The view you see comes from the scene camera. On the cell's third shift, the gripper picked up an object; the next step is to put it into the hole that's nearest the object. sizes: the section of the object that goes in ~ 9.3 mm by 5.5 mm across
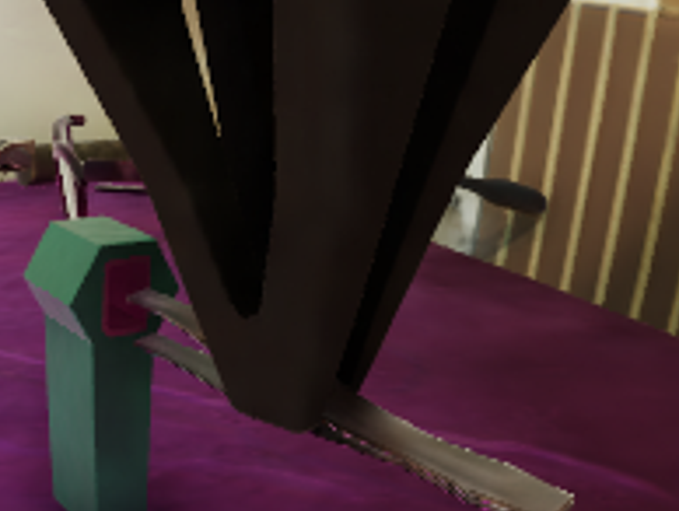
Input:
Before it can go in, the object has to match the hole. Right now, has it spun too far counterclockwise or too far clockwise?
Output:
counterclockwise
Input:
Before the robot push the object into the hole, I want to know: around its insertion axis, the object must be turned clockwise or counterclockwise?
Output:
Clockwise
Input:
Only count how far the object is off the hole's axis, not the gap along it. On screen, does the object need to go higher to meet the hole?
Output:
Yes
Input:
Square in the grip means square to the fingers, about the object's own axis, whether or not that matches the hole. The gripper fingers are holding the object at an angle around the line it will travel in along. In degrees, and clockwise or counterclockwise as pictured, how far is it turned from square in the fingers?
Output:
11 degrees, counterclockwise
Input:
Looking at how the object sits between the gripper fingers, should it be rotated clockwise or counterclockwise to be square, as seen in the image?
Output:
Clockwise
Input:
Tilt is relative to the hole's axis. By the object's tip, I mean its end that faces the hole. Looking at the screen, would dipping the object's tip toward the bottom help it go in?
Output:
No
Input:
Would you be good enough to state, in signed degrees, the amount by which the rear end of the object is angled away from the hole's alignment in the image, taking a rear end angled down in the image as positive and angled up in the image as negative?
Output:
-3°
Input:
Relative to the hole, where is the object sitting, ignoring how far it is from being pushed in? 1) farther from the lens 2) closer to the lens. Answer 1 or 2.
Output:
1
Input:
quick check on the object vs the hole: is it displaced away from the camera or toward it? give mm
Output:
away from the camera, 3.0 mm
